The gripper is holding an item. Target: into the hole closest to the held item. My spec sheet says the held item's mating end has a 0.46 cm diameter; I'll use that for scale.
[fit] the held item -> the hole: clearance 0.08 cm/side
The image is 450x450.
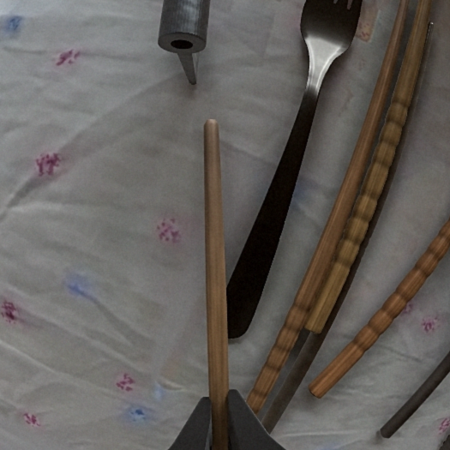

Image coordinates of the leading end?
(210, 120)
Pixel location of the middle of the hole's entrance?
(181, 44)
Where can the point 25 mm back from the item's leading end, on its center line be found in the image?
(213, 214)
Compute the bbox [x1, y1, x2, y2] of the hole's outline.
[170, 39, 192, 49]
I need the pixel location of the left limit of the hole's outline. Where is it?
(170, 44)
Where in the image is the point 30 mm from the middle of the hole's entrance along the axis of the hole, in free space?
(172, 144)
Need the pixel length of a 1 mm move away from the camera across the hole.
1.5
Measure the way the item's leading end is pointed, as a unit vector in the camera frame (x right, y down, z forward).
[-0.03, -0.98, -0.20]
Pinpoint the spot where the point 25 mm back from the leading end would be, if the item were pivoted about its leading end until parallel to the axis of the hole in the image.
(203, 214)
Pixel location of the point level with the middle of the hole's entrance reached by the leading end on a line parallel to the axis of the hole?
(217, 42)
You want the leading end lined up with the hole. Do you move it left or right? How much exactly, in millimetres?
left, 9.7 mm
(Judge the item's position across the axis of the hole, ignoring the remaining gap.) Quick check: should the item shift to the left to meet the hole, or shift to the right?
It should shift to the left.
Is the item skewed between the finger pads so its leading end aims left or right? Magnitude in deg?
left, 1°
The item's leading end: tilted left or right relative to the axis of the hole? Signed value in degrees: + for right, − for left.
-6
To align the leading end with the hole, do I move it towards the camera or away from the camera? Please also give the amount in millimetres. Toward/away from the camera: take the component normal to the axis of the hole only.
away, 3.4 mm
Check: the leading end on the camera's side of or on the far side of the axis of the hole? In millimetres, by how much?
camera's side, 3.4 mm
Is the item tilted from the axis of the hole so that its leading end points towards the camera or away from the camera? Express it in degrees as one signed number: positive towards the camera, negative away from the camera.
1
